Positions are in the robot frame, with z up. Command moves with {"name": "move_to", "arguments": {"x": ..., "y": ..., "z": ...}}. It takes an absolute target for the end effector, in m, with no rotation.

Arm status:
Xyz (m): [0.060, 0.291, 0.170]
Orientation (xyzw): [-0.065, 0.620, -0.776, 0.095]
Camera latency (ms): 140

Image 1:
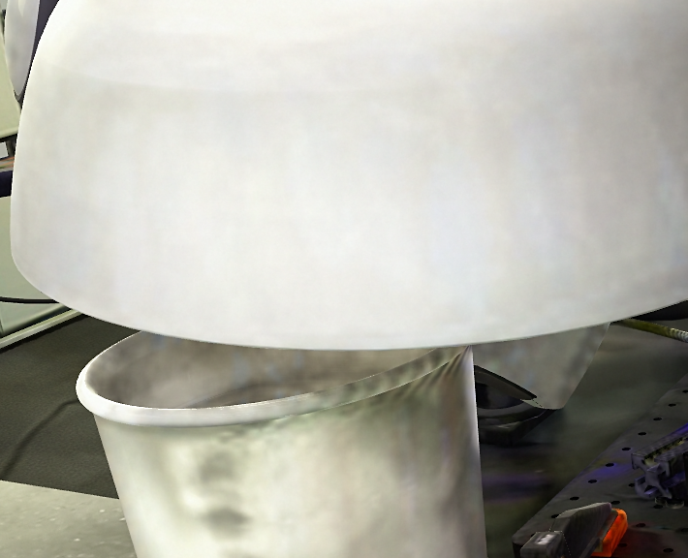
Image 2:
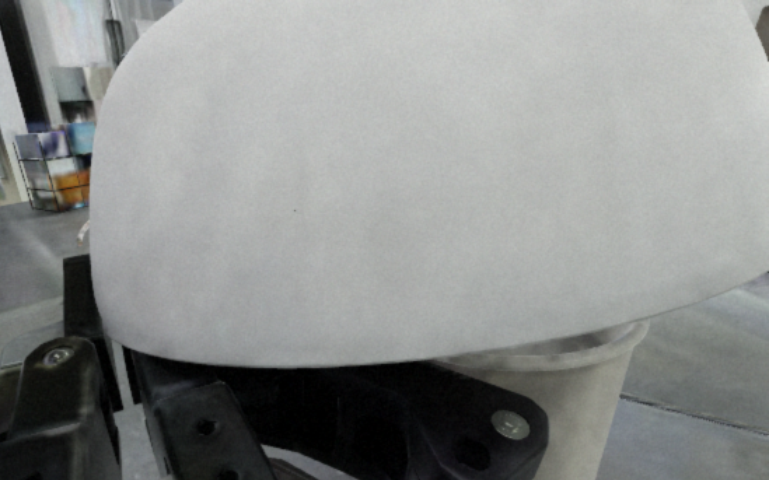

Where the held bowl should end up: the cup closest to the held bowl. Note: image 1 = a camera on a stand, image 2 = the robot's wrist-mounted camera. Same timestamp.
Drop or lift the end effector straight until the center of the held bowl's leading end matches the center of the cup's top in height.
{"name": "move_to", "arguments": {"x": 0.060, "y": 0.291, "z": 0.146}}
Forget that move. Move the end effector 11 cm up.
{"name": "move_to", "arguments": {"x": 0.060, "y": 0.291, "z": 0.280}}
